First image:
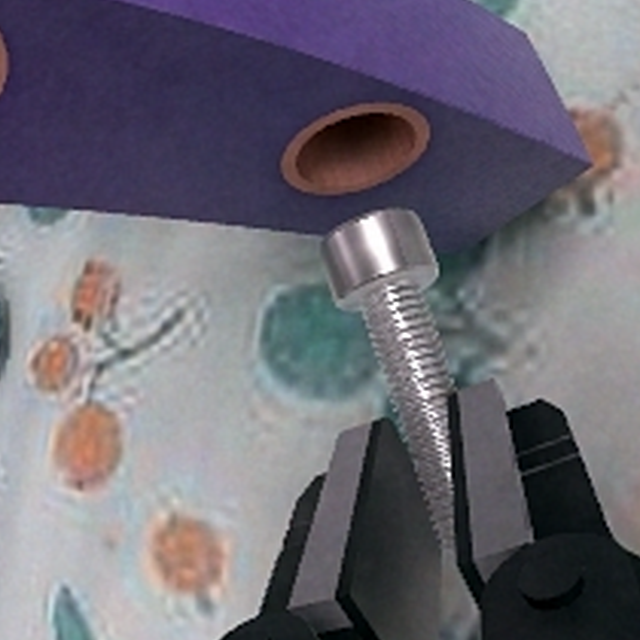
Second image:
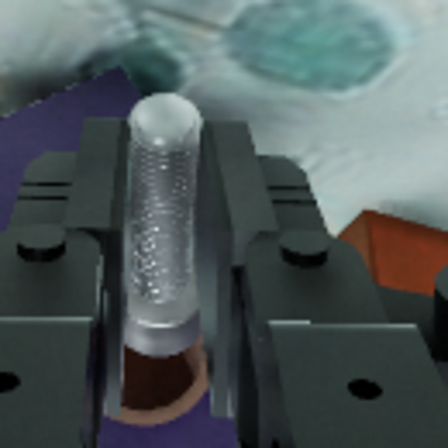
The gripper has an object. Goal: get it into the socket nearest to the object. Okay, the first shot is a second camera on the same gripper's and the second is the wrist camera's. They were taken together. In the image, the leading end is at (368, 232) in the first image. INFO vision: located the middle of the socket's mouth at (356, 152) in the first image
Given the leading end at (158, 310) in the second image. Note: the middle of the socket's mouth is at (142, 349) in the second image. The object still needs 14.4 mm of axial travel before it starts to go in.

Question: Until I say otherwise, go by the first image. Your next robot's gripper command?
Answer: Swing the object's rear end 4° toward the viewer, pivoting on its leading end. Move the object 2 mm to the right. Then push it straight in.
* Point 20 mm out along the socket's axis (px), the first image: (390, 257)
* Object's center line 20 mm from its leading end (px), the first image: (409, 351)
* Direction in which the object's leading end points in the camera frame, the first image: [-0.31, -0.93, 0.21]
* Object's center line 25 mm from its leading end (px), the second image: (161, 224)
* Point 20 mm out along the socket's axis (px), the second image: (145, 297)
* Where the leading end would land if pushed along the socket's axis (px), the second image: (156, 347)
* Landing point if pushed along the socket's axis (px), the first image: (344, 158)
